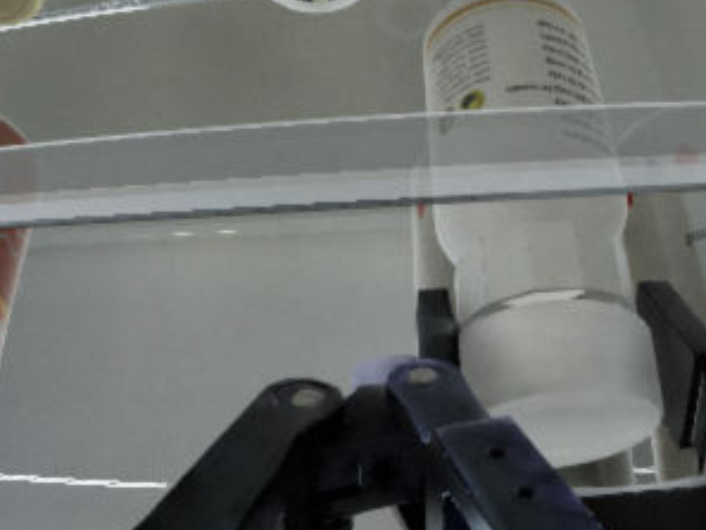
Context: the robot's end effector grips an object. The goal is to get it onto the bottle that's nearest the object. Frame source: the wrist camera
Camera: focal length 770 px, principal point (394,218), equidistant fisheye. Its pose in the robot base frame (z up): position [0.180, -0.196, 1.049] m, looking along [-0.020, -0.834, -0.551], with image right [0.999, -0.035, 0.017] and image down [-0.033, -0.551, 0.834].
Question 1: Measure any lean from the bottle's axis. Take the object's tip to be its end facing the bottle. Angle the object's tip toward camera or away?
toward
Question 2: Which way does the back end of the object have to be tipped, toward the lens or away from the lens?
Away from the lens
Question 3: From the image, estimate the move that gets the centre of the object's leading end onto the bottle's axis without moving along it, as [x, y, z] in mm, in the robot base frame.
[-0.4, 3.9, 0.0]
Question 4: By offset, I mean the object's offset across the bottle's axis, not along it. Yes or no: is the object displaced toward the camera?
No
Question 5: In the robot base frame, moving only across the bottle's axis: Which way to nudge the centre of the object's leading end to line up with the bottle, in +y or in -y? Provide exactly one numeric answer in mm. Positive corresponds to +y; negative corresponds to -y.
+3.9
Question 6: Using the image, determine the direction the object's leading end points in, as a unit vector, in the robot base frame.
[0.01, -0.08, -1.00]
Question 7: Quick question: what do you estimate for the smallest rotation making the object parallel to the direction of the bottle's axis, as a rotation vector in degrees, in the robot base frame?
[5, 0, 0]
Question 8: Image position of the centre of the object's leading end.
(548,353)
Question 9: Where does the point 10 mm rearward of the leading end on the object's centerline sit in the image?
(553,395)
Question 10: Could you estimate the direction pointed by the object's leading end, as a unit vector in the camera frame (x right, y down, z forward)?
[-0.01, -0.79, 0.62]
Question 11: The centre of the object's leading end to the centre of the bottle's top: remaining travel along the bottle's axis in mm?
3.4 mm
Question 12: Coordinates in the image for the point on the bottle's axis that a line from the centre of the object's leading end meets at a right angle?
(549,345)
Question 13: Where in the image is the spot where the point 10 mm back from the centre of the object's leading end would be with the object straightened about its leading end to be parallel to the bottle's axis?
(553,397)
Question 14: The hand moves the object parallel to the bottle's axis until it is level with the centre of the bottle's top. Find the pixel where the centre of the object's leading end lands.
(546,338)
